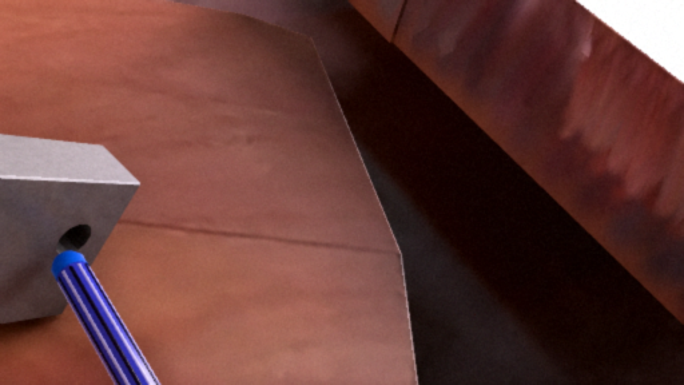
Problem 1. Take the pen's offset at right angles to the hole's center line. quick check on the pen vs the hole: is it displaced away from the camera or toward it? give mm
toward the camera, 1.8 mm
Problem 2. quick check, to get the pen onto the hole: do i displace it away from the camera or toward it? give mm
away from the camera, 1.8 mm
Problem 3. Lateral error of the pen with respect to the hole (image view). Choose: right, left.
Left
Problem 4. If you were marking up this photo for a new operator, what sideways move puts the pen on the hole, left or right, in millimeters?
Right, 4.0 mm
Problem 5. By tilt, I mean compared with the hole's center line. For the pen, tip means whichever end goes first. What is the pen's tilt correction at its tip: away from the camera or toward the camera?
The tip needs 5° toward the camera.
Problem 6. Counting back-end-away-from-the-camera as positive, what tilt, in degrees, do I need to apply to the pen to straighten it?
5 degrees
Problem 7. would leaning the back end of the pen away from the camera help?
yes
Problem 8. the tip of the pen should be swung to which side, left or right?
left
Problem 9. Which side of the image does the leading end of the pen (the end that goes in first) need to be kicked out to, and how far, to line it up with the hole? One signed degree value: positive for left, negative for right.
9°
